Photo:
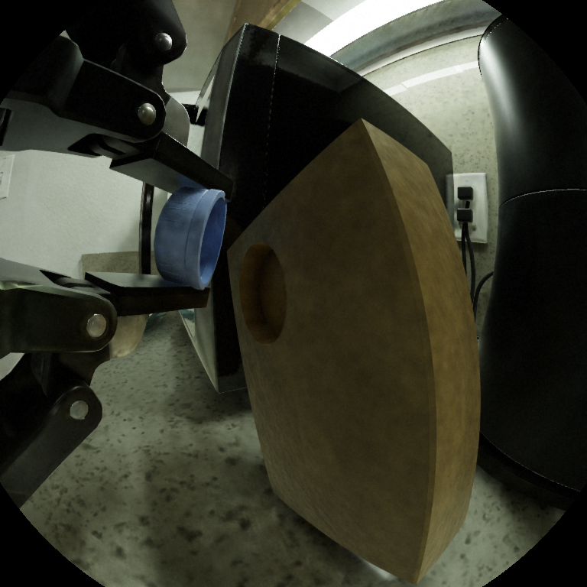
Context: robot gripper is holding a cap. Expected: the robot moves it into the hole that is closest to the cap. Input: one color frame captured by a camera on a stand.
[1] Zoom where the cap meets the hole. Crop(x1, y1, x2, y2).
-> crop(80, 110, 400, 430)
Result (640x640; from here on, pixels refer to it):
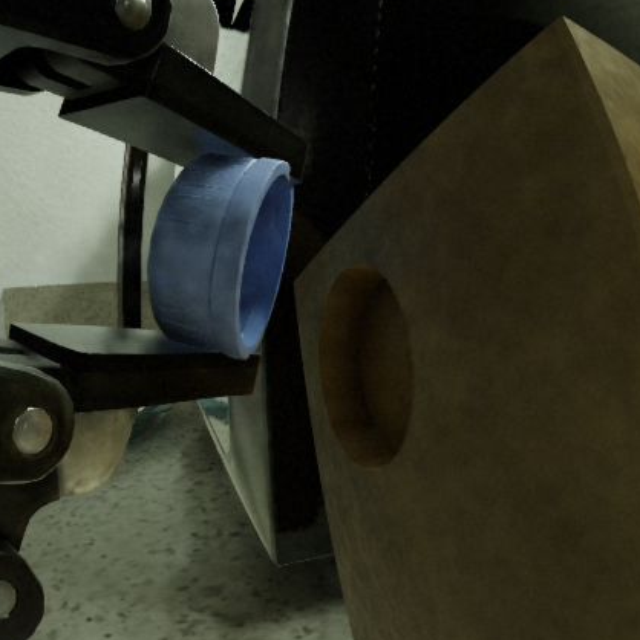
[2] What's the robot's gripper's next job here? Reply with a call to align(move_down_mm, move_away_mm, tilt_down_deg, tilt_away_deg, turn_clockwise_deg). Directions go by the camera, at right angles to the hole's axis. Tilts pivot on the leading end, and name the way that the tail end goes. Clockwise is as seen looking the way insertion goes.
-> align(17.7, -2.1, 13, -26, 0)
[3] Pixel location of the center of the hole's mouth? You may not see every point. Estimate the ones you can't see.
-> (357,366)
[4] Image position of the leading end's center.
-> (267,260)
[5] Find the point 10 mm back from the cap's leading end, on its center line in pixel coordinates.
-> (209,249)
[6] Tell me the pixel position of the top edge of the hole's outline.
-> (355,262)
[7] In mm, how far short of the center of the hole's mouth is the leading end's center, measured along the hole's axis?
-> 14.5 mm
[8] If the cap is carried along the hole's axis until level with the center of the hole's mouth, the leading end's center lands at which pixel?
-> (350,262)
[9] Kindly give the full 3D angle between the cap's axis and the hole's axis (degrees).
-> 29°
